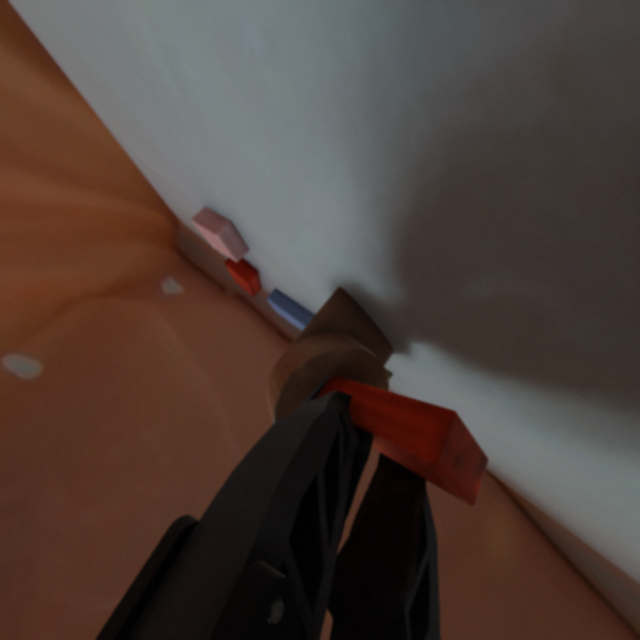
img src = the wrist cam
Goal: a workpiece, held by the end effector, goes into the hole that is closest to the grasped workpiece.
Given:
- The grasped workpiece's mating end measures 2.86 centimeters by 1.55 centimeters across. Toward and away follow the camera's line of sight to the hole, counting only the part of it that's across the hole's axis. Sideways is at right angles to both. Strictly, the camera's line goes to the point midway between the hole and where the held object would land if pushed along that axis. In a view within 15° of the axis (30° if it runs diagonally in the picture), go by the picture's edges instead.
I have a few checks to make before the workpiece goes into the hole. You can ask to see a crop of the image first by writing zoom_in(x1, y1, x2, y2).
zoom_in(190, 250, 580, 640)
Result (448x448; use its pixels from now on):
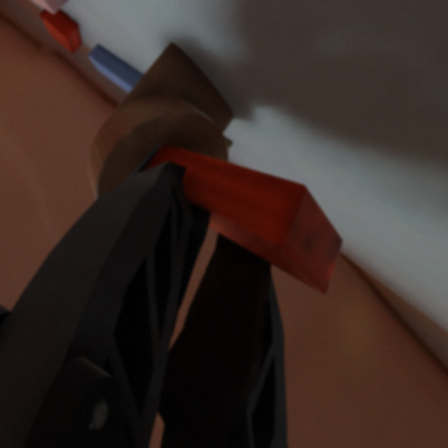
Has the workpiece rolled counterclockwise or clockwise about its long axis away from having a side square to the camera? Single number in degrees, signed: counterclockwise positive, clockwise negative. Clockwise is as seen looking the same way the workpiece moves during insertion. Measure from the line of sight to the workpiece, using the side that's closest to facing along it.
-17
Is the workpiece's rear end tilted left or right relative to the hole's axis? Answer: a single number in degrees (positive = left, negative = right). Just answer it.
-20
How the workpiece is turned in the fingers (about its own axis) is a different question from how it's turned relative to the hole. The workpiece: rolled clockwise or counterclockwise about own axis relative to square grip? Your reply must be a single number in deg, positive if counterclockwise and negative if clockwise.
2
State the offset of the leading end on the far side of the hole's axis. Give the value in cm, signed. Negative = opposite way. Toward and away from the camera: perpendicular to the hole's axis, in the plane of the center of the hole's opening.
-0.3
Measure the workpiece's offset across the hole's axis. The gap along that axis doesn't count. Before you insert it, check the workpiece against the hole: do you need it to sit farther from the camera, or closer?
Farther
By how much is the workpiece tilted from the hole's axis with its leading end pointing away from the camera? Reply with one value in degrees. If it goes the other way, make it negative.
10
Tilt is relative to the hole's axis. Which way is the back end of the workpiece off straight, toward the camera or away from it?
Toward the camera, by 10°.
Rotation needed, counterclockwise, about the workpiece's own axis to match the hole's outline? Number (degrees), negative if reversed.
8
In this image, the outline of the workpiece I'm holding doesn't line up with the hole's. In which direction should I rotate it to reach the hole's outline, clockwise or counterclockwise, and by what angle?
Counterclockwise, 8°.
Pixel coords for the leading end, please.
(171, 177)
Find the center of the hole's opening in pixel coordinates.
(168, 178)
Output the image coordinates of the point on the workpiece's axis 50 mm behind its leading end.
(283, 227)
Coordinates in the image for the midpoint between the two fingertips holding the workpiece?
(228, 186)
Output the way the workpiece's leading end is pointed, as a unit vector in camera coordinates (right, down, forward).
[-0.54, 0.02, 0.84]
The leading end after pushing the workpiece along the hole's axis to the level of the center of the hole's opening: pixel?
(167, 172)
